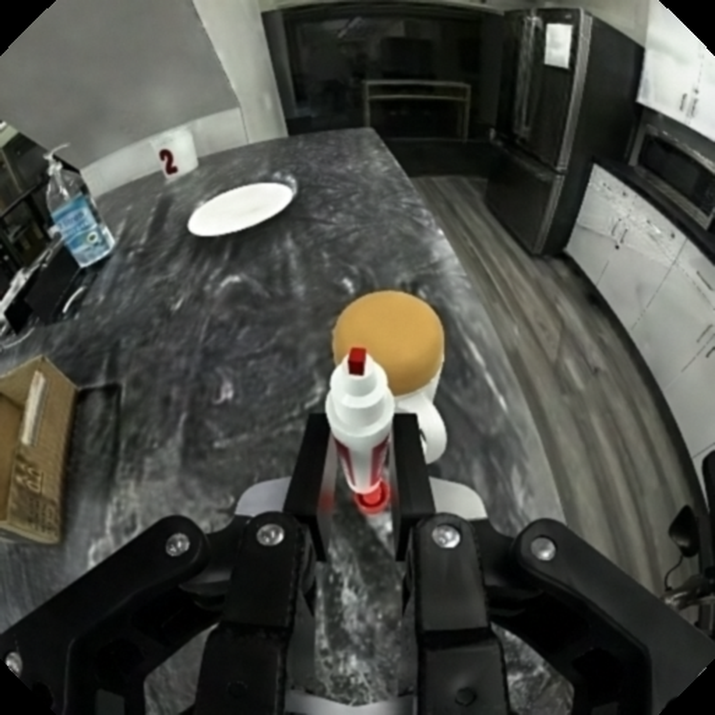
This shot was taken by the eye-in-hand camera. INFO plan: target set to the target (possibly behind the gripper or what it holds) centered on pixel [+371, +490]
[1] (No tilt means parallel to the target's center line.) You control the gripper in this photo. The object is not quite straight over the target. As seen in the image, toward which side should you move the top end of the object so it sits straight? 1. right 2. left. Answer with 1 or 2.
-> 2
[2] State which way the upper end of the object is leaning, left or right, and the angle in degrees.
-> Right, 1.8 degrees
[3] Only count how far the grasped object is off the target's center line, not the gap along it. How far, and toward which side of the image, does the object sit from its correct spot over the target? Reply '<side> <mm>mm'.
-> left 4mm
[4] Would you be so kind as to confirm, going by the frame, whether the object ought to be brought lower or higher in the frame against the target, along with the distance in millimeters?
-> Lower, 6 mm
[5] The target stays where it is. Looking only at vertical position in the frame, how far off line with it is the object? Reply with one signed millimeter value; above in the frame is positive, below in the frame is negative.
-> +6 mm
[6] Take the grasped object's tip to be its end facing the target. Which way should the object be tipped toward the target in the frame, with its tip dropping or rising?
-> dropping
